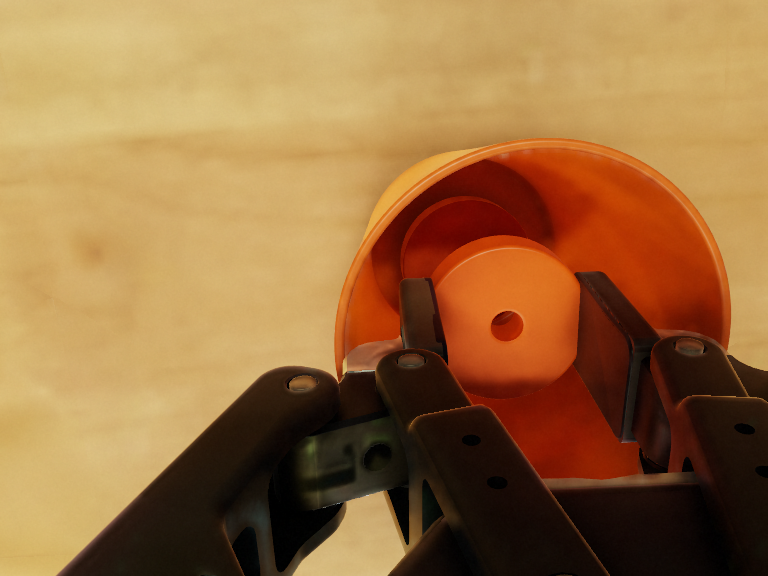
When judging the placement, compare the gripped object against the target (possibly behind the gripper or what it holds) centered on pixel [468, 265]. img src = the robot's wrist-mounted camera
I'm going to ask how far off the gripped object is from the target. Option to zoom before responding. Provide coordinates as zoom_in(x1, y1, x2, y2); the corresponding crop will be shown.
zoom_in(330, 90, 610, 370)
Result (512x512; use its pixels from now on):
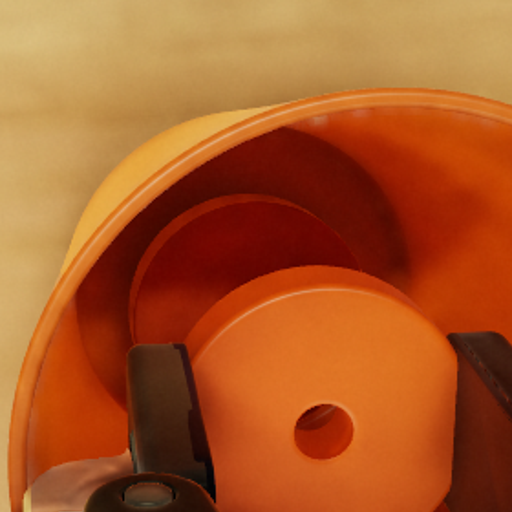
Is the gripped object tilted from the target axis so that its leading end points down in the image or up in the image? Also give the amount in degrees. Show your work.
Leading end at [307, 402]
10 mm back along its center line: [322, 431]
If it were straight, that would be at [325, 427]
The difference has a component of 4.0 px down in the image
At about 7.81 px/mm, that's 4.0 / 7.81 = 0.5 mm
Its rear end leans asin(0.5 / 10) = 3° that way, so its leading end points up in the image
Answer: 3 degrees up
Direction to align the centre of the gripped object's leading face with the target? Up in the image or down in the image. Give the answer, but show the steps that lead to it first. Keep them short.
Leading end at [307, 402], target at [252, 321]
Gap along the axis ≈ 36.6 mm
Pushed straight on, it lands at [256, 331]
Its miss has a component of 10.7 px down in the image
Scale that way ≈ 6.27 px/mm
Offset = 10.7 / 6.27 = 1.7 mm
Answer: Up
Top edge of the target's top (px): [256, 201]
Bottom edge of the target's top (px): [249, 435]
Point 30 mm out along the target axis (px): [293, 375]
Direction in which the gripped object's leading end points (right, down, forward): [-0.04, -0.32, 0.95]
